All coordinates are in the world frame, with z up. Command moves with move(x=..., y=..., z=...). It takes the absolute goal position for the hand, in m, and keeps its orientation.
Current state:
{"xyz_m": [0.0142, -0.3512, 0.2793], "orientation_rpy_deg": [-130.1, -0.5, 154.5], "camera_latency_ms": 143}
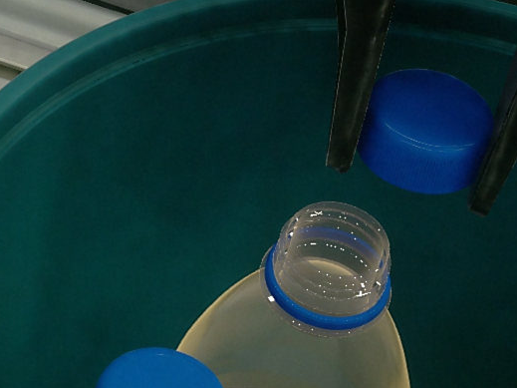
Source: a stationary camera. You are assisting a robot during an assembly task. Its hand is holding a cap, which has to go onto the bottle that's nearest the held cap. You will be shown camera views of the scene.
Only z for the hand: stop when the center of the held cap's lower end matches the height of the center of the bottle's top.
move(x=0.0142, y=-0.3512, z=0.2515)
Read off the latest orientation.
[-130.1, -0.5, 154.5]
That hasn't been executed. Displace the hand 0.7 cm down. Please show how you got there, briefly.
Now at [0.0142, -0.3512, 0.2793]
Move by [0.0000, 0.0000, -0.0070]
x: 0.0142 + 0.0000 = 0.0142
y: -0.3512 + 0.0000 = -0.3512
z: 0.2793 - 0.0070 = 0.2723
So: move(x=0.0142, y=-0.3512, z=0.2723)
